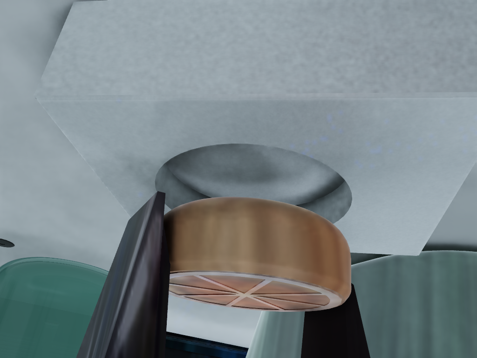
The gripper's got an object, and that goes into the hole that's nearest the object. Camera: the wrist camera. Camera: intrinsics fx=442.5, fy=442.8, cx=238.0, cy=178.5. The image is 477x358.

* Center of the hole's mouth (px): (251, 199)
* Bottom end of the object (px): (251, 224)
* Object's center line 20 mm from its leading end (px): (245, 294)
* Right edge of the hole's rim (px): (349, 208)
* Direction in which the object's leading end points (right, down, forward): [0.10, -0.90, 0.42]
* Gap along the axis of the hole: 9.7 mm
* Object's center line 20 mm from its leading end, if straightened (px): (245, 292)
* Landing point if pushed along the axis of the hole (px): (254, 195)

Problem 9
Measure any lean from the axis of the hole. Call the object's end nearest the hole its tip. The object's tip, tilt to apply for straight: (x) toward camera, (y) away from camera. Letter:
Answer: y

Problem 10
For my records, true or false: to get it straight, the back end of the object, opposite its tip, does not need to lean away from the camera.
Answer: True

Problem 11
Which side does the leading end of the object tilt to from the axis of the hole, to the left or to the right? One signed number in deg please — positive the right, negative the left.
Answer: -0.3

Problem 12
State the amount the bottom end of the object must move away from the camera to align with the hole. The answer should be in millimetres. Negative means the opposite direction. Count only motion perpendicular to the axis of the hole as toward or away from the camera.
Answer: 2.6

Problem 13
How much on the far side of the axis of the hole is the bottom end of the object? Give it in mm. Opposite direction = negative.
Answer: -2.6
